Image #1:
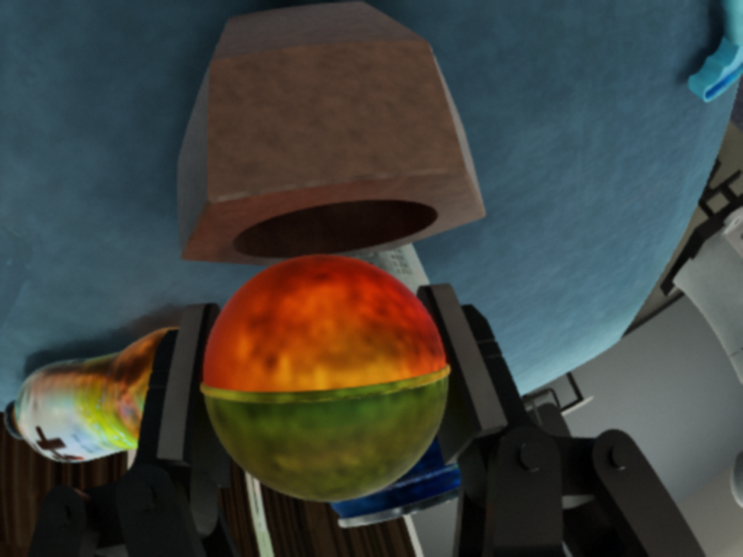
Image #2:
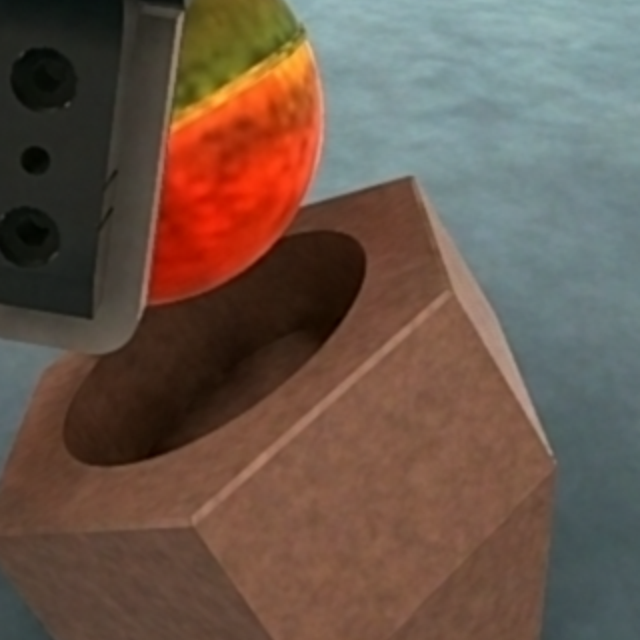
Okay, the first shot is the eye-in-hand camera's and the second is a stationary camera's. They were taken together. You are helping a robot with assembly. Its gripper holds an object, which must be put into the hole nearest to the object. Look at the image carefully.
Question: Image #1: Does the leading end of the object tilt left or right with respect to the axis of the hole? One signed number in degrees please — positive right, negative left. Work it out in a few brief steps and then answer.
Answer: Leading end at [316, 258]
30 mm back along its center line: [327, 403]
If it were straight, that would be at [339, 400]
The difference has a component of 11.8 px left
At about 4.85 px/mm, that's 11.8 / 4.85 = 2.4 mm
Its back end leans asin(2.4 / 30) = 5° that way, so its leading end points right
Answer: 5
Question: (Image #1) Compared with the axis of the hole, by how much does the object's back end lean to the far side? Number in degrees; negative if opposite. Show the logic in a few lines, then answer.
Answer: If it were straight, the object would be seen about 80° from end-on
It's seen about 76° from end-on
Its back end leans 80 - 76 = 4° to the near side, so its leading end points to the far side
Answer: -4
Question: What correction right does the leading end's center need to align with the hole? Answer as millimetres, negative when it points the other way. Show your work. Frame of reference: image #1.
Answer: Leading end at [316, 258], hole at [335, 235]
Gap along the axis ≈ 5.2 mm
Pushed straight in, it lands at [313, 234]
Its miss has a component of 22.3 px left
Scale that way ≈ 4.6 px/mm
Offset = 22.3 / 4.6 = 4.8 mm
Answer: 4.8
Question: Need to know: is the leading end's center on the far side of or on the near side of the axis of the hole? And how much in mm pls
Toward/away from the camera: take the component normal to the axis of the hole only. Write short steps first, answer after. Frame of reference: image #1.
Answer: Image #1: leading end at [316, 258], hole at [335, 235]
Image #2: leading end at [219, 275], hole at [212, 337]
Let g be the gap along the axis, d the offset away from image #1's camera, and s the offset to the right in image #1
s ≈ -4.8 mm
In image #1 it looks 4.2 mm out along the axis: 0.97 g + 0.22 d + 0.01 s = 4.2
In image #2 it looks 5.2 mm across the axis (right is positive): -0.96 d - 0.3 s = 5.2
Solving: g = 5.3 mm, d = -3.9 mm
Answer: 3.9 mm to the near side
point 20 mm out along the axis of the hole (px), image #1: [349, 324]
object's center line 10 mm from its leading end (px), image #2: [185, 209]
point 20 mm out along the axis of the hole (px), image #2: [130, 213]
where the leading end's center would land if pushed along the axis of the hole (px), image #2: [239, 306]
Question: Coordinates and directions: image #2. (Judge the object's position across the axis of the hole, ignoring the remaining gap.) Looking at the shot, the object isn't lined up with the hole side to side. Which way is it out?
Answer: Right
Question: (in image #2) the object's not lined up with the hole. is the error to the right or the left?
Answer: to the right
